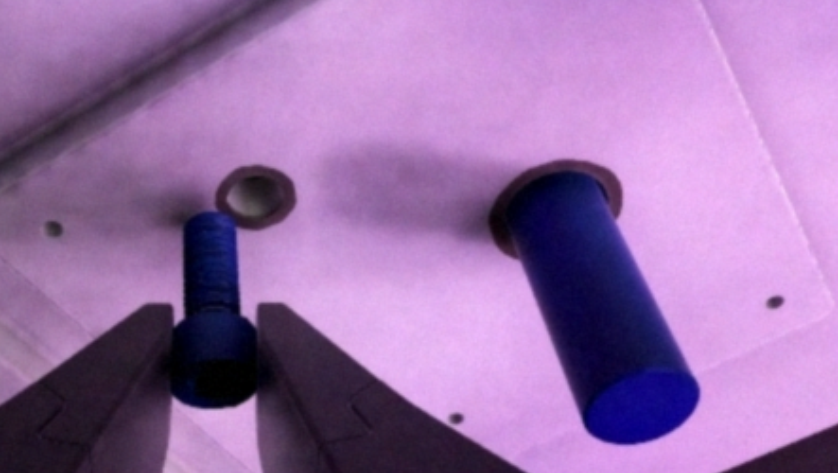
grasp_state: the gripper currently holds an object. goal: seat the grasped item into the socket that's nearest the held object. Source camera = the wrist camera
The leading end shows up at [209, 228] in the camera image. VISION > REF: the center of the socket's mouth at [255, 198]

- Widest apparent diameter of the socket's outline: 57 px
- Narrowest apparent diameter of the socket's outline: 43 px
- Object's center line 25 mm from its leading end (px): [214, 367]
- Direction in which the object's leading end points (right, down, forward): [-0.08, -0.72, 0.69]
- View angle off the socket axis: 40°
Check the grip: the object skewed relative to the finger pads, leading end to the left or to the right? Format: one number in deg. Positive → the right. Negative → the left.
-3
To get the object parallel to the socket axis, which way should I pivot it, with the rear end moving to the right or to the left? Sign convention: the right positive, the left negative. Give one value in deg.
1
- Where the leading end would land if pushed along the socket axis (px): [208, 212]
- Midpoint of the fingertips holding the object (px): [223, 324]
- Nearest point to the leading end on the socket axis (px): [257, 213]
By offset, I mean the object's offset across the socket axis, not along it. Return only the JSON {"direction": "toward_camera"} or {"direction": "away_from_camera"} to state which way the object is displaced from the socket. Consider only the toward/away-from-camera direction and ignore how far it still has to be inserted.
{"direction": "away_from_camera"}
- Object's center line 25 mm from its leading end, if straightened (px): [217, 351]
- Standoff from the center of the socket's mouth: 3.7 mm
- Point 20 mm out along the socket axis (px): [266, 289]
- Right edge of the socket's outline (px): [284, 195]
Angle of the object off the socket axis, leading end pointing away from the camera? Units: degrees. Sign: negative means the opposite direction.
-8
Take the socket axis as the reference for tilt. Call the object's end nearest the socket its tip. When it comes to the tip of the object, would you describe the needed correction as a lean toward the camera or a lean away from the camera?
Away
